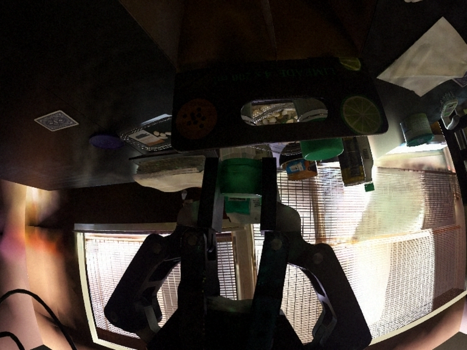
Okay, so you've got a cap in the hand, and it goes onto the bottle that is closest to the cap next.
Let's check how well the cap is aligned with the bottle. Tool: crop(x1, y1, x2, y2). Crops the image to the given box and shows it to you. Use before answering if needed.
crop(180, 120, 280, 220)
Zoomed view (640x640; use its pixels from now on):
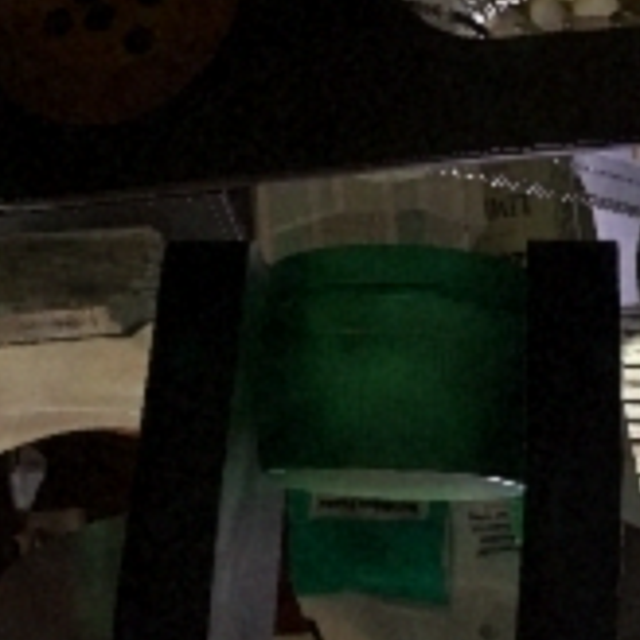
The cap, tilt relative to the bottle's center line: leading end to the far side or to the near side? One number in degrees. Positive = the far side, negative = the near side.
-0.7
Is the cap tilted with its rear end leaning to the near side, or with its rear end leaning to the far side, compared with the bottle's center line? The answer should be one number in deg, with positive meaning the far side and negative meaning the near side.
0.7
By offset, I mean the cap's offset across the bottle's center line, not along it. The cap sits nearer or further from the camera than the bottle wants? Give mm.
Further, 1.8 mm.
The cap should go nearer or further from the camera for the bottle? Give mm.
Nearer, 1.8 mm.
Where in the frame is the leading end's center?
[405, 282]
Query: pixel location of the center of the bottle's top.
[368, 242]
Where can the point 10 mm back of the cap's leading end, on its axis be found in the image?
[400, 393]
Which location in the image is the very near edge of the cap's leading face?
[403, 242]
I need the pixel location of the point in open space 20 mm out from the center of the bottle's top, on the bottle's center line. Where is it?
[387, 466]
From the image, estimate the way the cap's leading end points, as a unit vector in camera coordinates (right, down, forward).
[0.05, -0.98, 0.21]
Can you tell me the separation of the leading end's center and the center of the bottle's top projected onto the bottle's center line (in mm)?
3.5
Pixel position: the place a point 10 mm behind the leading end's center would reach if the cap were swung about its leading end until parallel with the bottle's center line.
[415, 392]
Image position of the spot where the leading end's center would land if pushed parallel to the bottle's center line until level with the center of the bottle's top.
[401, 245]
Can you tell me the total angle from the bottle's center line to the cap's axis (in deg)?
7.5
